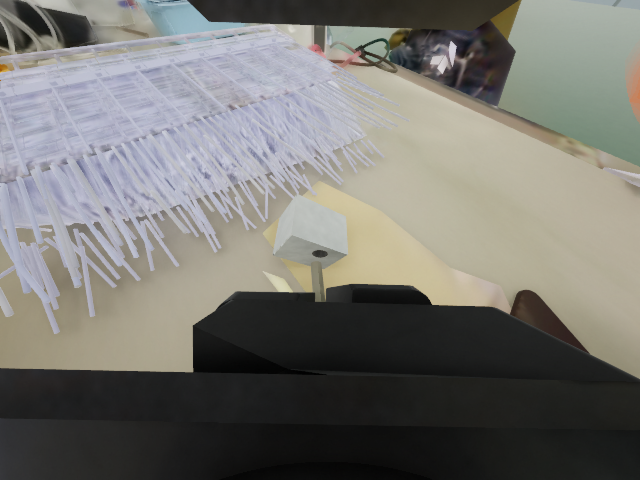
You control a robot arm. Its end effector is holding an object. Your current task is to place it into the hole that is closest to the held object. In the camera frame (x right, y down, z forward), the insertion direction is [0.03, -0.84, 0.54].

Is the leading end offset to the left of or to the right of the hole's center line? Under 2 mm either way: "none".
left

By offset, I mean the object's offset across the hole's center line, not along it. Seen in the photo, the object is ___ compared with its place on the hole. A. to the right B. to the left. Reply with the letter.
B

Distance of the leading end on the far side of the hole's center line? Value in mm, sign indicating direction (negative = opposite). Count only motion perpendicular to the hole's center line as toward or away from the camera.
-2.9

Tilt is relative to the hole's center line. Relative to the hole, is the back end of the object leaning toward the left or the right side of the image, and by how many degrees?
Toward the right side, 7 degrees

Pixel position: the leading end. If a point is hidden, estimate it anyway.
[315, 263]

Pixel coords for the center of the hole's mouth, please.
[319, 253]

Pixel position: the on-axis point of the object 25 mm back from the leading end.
[319, 297]

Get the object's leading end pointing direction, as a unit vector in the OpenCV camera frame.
[-0.09, -0.84, 0.54]

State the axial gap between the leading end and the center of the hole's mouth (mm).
9.6 mm

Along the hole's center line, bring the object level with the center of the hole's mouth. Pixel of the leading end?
[316, 252]

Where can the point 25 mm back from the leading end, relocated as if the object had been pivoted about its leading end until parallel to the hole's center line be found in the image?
[314, 297]

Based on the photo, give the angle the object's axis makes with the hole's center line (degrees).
7 degrees
